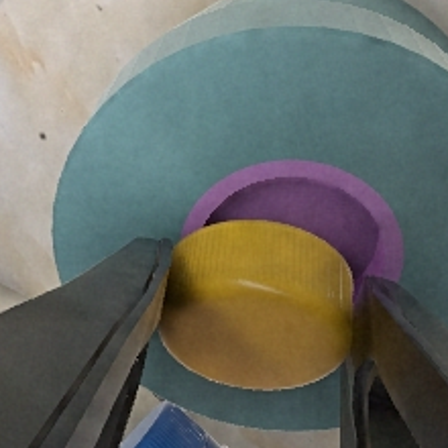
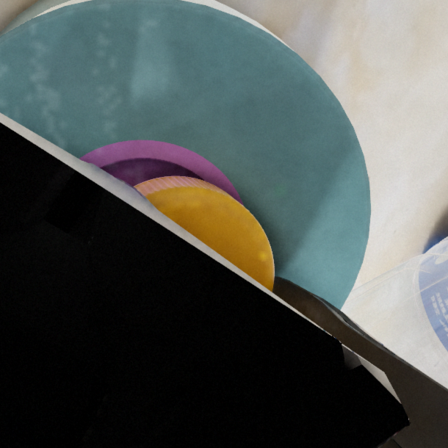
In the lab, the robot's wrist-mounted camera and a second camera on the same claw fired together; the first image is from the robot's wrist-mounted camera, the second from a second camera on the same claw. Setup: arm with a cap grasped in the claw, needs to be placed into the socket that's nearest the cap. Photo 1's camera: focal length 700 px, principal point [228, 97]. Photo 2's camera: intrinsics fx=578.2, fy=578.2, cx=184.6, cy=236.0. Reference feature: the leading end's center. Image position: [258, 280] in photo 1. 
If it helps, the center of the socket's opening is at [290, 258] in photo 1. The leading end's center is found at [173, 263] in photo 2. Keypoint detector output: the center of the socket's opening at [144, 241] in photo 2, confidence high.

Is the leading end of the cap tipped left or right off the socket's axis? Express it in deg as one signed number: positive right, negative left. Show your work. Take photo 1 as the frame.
Leading end at [258, 280]
10 mm back along its center line: [253, 337]
If it were straight, that would be at [257, 324]
The difference has a component of 4.4 px left
At about 6.78 px/mm, that's 4.4 / 6.78 = 0.6 mm
Its rear end leans asin(0.6 / 10) = 3° that way, so its leading end points right
=> 3
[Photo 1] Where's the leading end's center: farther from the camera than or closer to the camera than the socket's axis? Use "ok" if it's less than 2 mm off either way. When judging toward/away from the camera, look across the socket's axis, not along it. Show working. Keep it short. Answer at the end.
Photo 1: leading end at [258, 280], socket at [290, 258]
Photo 2: leading end at [173, 263], socket at [144, 241]
Let g be the gap along the axis, d the offset away from photo 1's camera, and s the offset to the right in photo 1
s ≈ -5.3 mm
In photo 1 it looks 3.3 mm out along the axis: 0.59 g + 0.81 d + 0.03 s = 3.3
In photo 2 it looks 3.4 mm out along the axis: 0.46 g - 0.85 d - 0.26 s = 3.4
Solving: g = 5.2 mm, d = 0.5 mm
=> ok
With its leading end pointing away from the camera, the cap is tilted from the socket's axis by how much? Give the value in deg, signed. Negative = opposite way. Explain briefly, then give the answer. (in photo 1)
If it were straight, the cap would be seen about 38° from end-on
It's seen about 54° from end-on
Its rear end leans 54 - 38 = 16° farther from the camera, so its leading end points closer to the camera
=> -16
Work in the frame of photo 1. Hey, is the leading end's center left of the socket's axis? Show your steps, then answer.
Leading end at [258, 280], socket at [290, 258]
Gap along the axis ≈ 5.2 mm
Pushed straight in, it lands at [258, 260]
Its miss has a component of 32.0 px left
Scale that way ≈ 6.04 px/mm
Offset = 32.0 / 6.04 = 5.3 mm
=> yes
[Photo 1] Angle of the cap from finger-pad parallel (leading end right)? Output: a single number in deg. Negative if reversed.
-2
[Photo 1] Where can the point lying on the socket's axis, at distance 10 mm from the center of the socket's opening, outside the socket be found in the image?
[292, 298]
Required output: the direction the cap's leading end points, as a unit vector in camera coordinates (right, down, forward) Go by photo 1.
[0.10, -0.64, 0.76]
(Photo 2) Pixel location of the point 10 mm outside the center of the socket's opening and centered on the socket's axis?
[142, 270]
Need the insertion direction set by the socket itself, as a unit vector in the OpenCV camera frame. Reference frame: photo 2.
[-0.03, -0.45, 0.89]
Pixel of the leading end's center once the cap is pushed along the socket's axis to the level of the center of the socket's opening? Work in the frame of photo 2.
[173, 249]
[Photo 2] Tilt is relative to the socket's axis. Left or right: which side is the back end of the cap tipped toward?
Right
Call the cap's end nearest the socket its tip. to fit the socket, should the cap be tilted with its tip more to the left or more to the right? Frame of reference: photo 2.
right
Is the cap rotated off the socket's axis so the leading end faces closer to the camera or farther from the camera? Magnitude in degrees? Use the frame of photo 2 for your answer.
14° farther
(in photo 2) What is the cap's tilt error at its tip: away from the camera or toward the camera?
The tip is off by 14° away from the camera.
